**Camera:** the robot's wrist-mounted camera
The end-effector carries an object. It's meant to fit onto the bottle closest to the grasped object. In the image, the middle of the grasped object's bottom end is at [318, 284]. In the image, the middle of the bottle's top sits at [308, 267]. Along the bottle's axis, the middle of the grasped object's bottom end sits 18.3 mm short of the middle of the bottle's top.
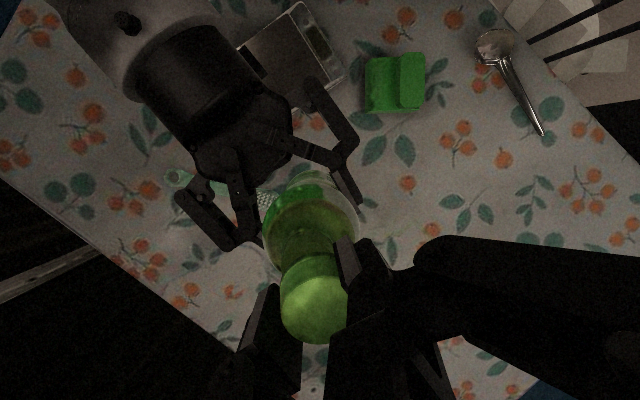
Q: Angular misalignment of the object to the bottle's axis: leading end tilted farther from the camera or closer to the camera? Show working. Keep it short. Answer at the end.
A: If it were straight, the object would be seen about 25° from end-on
It's seen about 36° from end-on
Its tail end leans 36 - 25 = 11° farther from the camera, so its leading end points closer to the camera
So: Closer
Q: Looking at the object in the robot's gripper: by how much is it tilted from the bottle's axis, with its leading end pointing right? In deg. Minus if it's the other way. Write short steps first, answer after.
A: Leading end at [318, 284]
10 mm back along its center line: [321, 300]
If it were straight, that would be at [317, 296]
The difference has a component of 3.4 px right
At about 2.7 px/mm, that's 3.4 / 2.7 = 1.3 mm
Its tail end leans asin(1.3 / 10) = 7° that way, so its leading end points left
So: -7
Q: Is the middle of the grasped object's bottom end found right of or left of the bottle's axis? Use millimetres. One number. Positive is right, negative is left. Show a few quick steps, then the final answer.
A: Leading end at [318, 284], bottle at [308, 267]
Gap along the axis ≈ 18.3 mm
Pushed straight on, it lands at [318, 267]
Its miss has a component of 9.9 px right
Scale that way ≈ 2.18 px/mm
Offset = 9.9 / 2.18 = 4.5 mm
So: 4.5
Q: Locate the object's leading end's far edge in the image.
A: [315, 315]
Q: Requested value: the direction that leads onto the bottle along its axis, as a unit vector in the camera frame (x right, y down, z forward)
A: [0.00, -0.17, 0.99]
